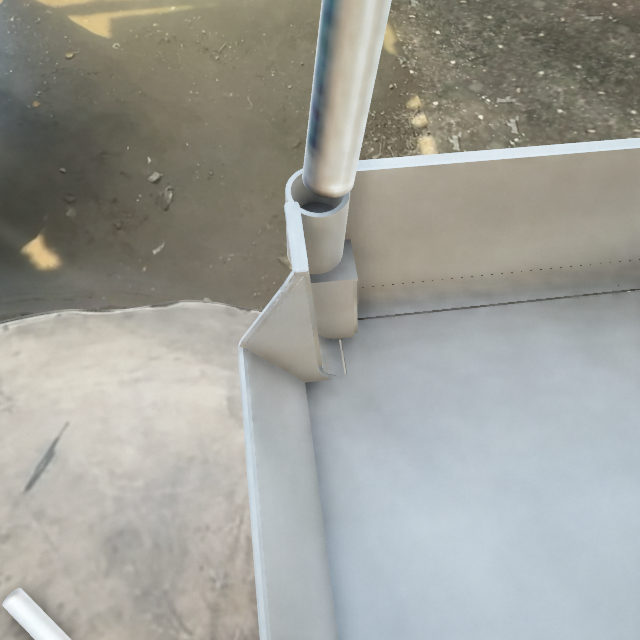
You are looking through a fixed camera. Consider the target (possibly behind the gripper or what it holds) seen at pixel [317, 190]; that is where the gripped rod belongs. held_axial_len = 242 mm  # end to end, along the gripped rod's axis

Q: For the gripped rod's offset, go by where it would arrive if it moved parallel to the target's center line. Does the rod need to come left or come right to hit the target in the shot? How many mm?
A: Left, 2.7 mm
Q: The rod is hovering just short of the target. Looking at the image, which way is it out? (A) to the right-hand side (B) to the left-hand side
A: A
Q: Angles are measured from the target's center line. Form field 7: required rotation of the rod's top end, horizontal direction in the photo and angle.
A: Left, 4°
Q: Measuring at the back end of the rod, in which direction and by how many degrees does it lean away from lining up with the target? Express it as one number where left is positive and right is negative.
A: -4°
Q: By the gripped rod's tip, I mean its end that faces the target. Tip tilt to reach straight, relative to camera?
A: 10° away from the camera.
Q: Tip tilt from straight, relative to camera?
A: 10° toward the camera.
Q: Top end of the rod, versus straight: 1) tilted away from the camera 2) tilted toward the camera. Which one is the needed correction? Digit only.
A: 2
